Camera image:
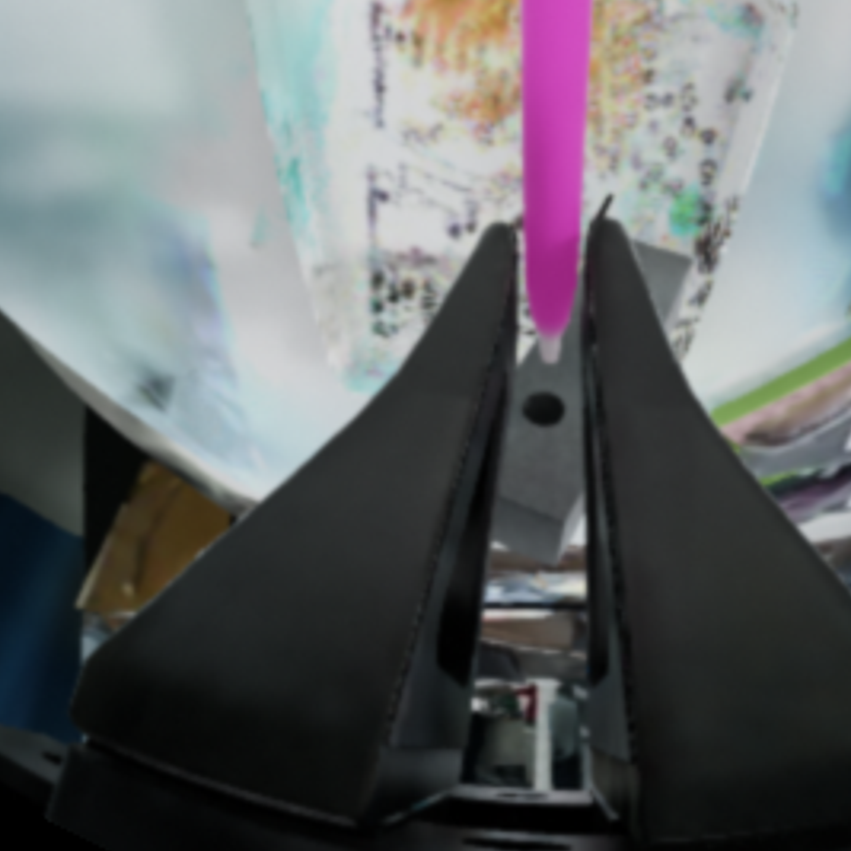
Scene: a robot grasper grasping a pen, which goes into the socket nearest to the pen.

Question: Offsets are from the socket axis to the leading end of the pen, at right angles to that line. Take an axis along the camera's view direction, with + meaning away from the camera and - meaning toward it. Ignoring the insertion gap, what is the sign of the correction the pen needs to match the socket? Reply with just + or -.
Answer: -
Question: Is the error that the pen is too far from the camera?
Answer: Yes
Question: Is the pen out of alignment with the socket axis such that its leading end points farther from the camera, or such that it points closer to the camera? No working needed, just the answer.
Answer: Farther
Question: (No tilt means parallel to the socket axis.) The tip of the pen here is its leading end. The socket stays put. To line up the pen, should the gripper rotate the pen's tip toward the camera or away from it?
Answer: Rotate the tip 6° toward the camera.
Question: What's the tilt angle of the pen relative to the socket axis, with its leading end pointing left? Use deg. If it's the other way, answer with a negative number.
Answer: -3
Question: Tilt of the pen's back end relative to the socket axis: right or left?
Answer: Left
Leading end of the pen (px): x=549, y=356
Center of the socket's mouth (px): x=543, y=409
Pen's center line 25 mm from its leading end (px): x=551, y=264
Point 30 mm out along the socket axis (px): x=556, y=294
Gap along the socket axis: 9.7 mm
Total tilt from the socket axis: 7°
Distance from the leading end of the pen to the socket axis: 4.3 mm
